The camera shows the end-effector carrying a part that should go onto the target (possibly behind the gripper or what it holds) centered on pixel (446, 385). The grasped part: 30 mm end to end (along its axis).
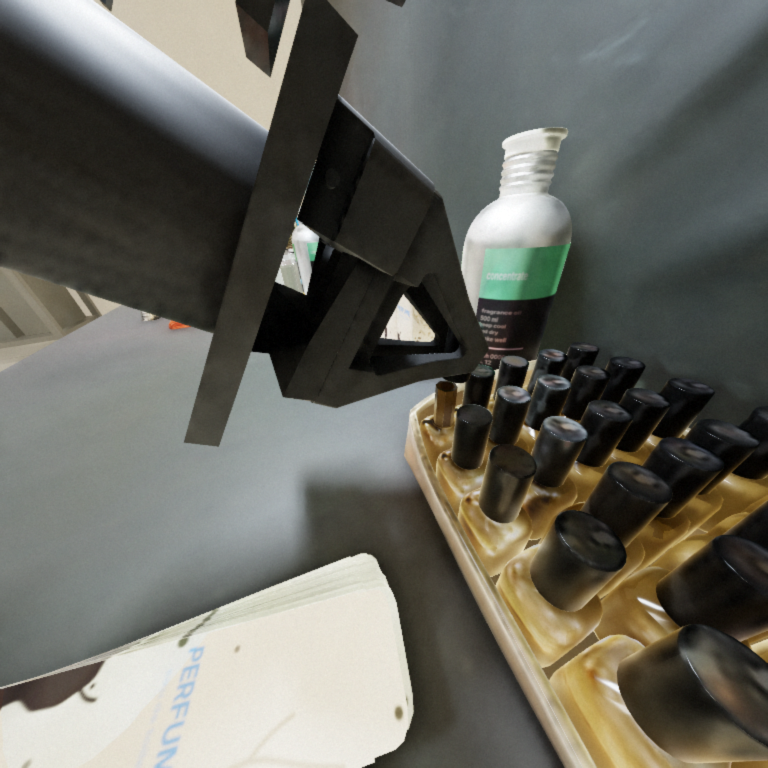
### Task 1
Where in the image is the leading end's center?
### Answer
(454, 376)
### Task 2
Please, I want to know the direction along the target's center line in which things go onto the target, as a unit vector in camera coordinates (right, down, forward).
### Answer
[0.06, 0.84, 0.53]
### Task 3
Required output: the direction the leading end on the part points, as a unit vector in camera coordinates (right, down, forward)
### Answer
[-0.05, 0.85, 0.53]
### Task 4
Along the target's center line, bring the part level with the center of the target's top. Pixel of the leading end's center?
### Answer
(453, 386)
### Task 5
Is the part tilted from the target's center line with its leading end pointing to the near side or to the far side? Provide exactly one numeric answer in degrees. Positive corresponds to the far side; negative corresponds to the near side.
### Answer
-2
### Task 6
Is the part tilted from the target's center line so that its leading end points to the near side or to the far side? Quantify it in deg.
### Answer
near side, 2°
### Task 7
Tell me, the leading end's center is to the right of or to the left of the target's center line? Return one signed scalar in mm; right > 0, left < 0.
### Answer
3.7
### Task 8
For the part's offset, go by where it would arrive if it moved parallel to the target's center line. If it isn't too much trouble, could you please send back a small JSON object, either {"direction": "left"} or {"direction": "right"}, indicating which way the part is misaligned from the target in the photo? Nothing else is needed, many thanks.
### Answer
{"direction": "right"}
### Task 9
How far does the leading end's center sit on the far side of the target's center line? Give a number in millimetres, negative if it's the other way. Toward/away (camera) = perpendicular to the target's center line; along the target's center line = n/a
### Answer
-0.2
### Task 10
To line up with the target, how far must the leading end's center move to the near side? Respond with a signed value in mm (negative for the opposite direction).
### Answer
-0.2
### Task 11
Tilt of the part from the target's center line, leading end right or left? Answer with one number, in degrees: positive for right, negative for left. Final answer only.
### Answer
-5
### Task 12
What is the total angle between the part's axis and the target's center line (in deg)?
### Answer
6°
